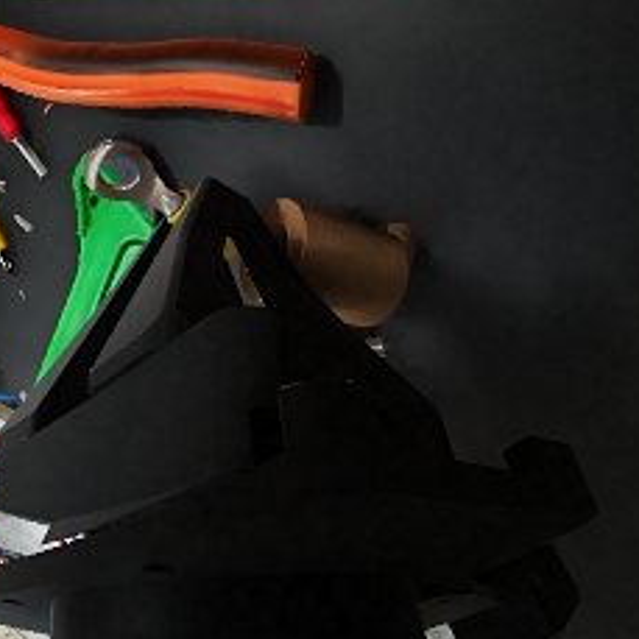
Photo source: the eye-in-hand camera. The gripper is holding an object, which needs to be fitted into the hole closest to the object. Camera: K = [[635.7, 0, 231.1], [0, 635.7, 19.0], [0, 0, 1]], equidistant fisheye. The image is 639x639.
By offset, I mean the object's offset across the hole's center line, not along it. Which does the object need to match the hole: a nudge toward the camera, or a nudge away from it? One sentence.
It needs a nudge toward the camera.
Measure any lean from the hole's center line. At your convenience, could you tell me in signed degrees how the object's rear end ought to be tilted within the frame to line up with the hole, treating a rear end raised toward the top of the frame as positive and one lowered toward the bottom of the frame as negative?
-9.2°
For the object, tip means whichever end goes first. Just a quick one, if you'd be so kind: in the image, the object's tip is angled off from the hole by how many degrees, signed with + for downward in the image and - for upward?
+9.2°
